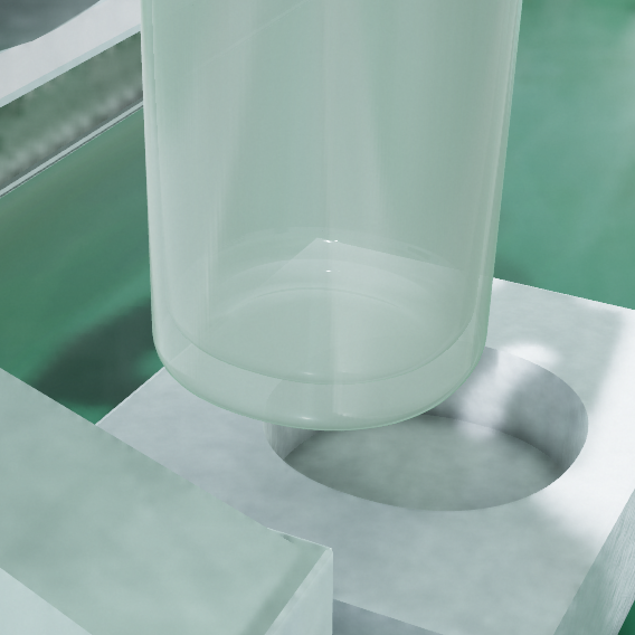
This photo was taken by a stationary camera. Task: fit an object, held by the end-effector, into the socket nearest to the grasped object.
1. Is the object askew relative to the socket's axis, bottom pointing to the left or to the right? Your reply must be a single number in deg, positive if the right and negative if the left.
-1
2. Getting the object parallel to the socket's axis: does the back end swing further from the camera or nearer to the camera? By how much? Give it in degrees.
further, 1°
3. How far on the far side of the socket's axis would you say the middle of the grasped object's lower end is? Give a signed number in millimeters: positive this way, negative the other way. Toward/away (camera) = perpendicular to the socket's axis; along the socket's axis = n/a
+1
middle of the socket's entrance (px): [425, 415]
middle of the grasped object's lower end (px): [320, 347]
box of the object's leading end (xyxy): [160, 274, 478, 435]
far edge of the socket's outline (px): [424, 335]
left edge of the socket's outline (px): [261, 409]
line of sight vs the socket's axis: 58°
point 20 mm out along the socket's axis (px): [430, 330]
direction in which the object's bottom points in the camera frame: [-0.04, 0.84, 0.55]
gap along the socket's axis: 15 mm
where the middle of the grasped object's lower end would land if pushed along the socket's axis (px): [319, 408]
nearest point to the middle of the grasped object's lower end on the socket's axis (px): [429, 354]
